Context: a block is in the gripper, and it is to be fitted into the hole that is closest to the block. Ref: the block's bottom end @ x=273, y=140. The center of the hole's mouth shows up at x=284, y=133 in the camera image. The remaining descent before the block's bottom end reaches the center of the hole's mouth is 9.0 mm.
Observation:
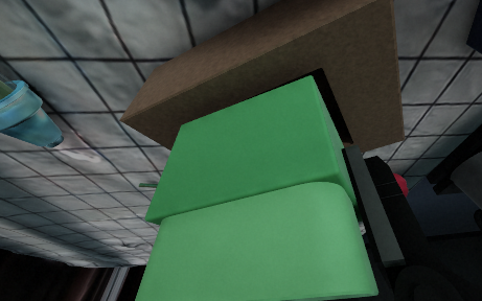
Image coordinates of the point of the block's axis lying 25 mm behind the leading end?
x=274, y=191

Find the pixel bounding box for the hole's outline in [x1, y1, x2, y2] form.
[196, 67, 354, 172]

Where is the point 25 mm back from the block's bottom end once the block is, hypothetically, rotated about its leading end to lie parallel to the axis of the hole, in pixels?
x=276, y=191

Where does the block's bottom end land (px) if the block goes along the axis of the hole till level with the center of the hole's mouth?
x=272, y=126

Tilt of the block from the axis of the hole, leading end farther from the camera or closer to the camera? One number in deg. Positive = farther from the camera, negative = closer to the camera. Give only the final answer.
0

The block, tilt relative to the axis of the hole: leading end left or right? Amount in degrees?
1° right

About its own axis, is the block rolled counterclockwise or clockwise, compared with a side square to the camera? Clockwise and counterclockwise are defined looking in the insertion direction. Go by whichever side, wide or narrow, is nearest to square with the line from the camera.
counterclockwise

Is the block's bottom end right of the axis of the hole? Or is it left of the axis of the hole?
left

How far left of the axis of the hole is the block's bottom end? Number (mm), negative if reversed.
6

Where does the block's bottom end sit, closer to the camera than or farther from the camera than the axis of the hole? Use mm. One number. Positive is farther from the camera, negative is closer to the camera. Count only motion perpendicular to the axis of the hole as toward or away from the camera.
-8

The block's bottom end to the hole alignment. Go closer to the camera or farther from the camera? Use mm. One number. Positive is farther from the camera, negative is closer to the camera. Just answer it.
8

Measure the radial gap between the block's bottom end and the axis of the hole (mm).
10
